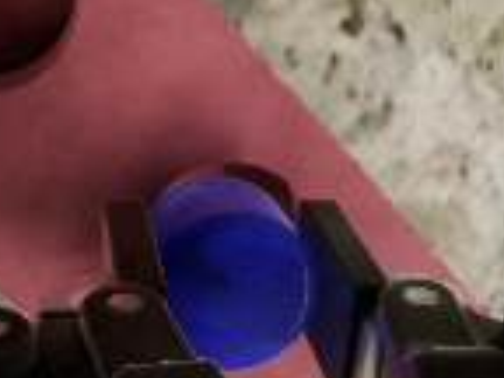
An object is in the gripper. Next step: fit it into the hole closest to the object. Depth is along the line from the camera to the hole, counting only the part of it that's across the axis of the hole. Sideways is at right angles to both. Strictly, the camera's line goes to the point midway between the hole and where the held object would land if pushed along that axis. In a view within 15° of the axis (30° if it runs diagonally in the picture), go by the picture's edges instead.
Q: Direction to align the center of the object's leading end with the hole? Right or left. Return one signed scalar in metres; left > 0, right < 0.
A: -0.0031
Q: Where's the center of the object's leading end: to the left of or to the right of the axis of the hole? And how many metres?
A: Left, 0.0031 m
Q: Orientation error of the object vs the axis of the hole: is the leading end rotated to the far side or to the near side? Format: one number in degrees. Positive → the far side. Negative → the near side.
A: 5
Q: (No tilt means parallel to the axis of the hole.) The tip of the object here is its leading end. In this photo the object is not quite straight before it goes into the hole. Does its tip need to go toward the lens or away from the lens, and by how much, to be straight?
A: Toward the lens, 5°
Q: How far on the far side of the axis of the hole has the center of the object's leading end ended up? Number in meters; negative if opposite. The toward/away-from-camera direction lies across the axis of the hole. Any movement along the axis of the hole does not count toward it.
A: -0.0034
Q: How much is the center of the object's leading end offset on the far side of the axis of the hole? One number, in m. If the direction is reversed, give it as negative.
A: -0.0034
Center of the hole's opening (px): (226, 243)
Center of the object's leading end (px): (212, 252)
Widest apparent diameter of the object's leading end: 161 px
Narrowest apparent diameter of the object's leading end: 148 px
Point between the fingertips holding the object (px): (216, 250)
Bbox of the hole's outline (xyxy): [139, 162, 309, 319]
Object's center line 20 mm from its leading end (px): (231, 292)
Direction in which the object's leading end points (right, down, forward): [-0.06, -0.18, 0.98]
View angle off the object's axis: 22°
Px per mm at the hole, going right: 5.0
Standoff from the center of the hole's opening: 0.0080 m
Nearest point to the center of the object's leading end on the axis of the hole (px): (233, 261)
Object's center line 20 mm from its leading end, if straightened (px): (232, 302)
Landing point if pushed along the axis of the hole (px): (205, 235)
